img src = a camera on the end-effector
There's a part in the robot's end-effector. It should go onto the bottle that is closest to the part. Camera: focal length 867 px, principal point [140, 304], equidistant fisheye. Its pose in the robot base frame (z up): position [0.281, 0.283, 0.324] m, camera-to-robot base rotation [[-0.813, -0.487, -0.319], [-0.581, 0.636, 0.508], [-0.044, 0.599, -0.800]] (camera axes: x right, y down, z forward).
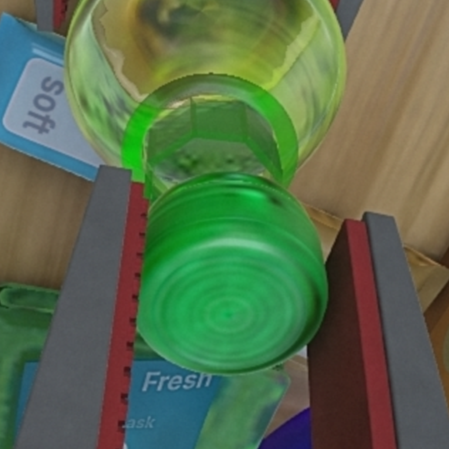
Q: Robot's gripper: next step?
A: Swing the part's tail end 5° nearer to the camera, pivoting on its leading end. Move the part 2 mm to the left and 4 mm nearer to the camera. Then push it straight on.
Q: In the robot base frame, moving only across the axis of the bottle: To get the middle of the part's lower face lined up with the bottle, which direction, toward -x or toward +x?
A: +x
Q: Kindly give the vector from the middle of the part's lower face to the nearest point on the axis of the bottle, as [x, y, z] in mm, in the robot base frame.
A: [3.8, -1.5, 0.0]
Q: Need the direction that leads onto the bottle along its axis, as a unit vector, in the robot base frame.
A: [0.00, 0.00, -1.00]
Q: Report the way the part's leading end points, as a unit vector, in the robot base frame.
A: [0.04, -0.08, -1.00]
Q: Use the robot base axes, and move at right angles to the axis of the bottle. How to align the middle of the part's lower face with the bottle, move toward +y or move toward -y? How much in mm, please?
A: 2 mm -y
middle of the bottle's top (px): [211, 193]
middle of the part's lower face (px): [226, 242]
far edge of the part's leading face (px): [229, 307]
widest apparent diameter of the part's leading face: 174 px
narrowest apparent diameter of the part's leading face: 138 px
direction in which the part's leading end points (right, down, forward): [0.05, -0.67, 0.74]
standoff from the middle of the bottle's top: 10 mm
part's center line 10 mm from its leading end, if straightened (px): [228, 278]
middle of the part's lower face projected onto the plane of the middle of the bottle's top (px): [224, 211]
